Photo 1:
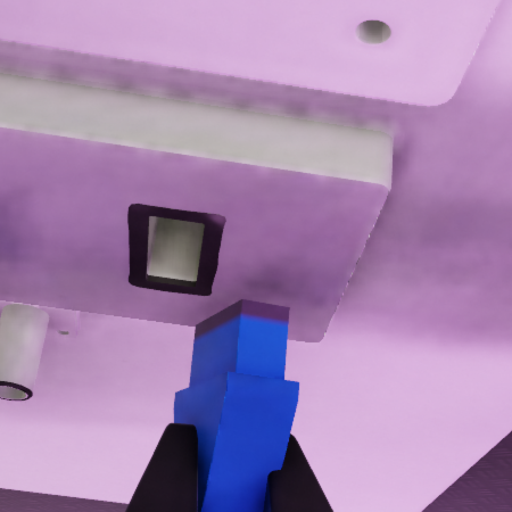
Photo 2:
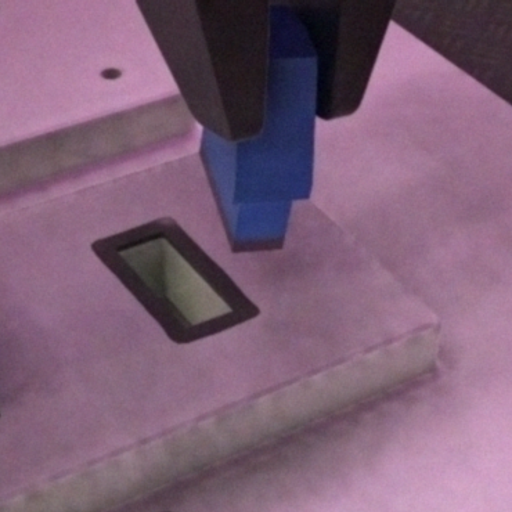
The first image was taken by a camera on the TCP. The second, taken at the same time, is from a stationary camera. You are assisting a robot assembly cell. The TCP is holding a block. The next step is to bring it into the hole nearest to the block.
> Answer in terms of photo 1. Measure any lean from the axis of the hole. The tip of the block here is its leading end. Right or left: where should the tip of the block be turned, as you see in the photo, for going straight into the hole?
right
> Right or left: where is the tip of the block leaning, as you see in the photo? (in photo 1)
left
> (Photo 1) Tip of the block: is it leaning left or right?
Left.
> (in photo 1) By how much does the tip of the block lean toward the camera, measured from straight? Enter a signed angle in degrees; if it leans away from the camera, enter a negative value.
10.9°
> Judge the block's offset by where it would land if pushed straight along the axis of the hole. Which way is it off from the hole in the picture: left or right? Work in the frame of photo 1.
Right
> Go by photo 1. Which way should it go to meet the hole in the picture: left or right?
Left
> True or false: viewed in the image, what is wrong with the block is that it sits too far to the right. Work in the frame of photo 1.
True
